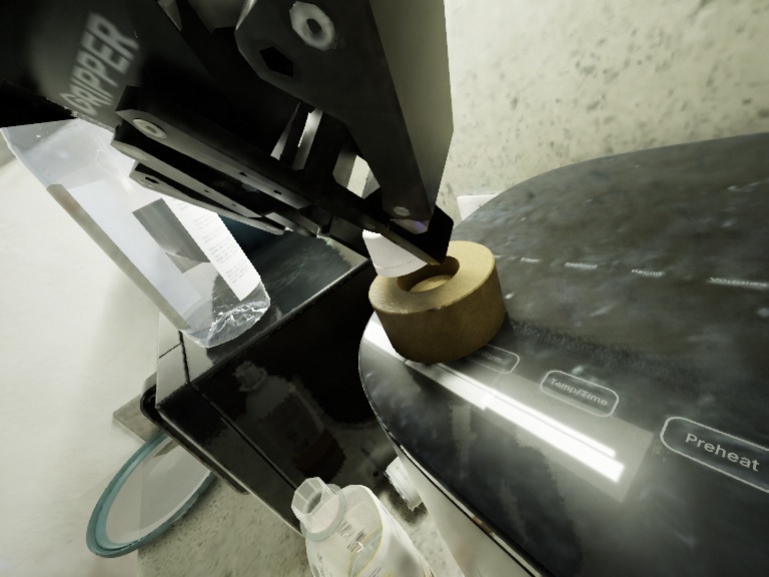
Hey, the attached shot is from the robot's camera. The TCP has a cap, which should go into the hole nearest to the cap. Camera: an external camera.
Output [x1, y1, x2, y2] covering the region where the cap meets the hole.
[320, 200, 470, 350]
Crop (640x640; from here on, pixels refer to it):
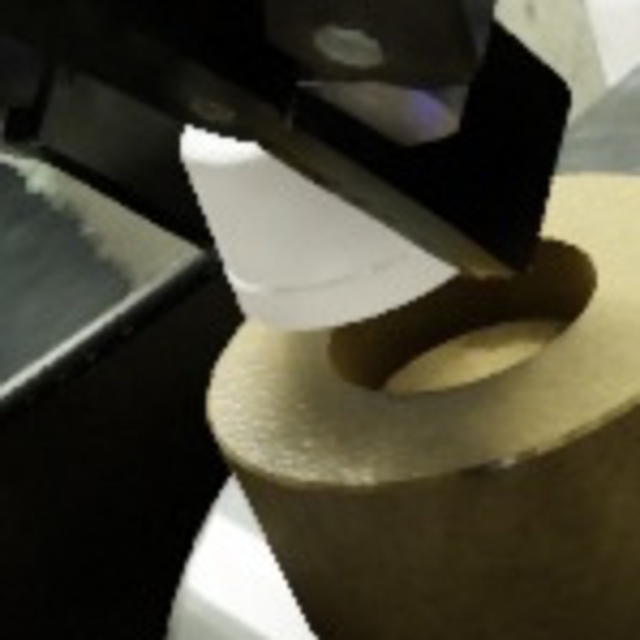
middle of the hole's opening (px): (458, 309)
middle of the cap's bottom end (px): (364, 257)
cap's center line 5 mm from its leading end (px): (349, 217)
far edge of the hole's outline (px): (434, 254)
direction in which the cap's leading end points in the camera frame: [0.35, 0.82, 0.46]
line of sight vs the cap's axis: 66.3°
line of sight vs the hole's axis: 61.9°

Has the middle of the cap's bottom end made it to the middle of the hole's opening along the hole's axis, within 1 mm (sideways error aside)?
no
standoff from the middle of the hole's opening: 0.0095 m
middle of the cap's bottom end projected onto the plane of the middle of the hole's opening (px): (392, 329)
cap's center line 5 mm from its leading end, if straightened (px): (349, 218)

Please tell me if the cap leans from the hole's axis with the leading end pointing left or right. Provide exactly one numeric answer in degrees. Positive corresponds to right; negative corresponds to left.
-0.9

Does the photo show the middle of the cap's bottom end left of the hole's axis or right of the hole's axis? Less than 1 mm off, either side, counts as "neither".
left

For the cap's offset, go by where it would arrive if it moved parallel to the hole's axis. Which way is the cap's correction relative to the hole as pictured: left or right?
Right

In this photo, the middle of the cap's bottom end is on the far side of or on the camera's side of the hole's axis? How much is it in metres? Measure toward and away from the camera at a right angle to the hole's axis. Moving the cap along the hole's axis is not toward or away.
far side, 0.0011 m
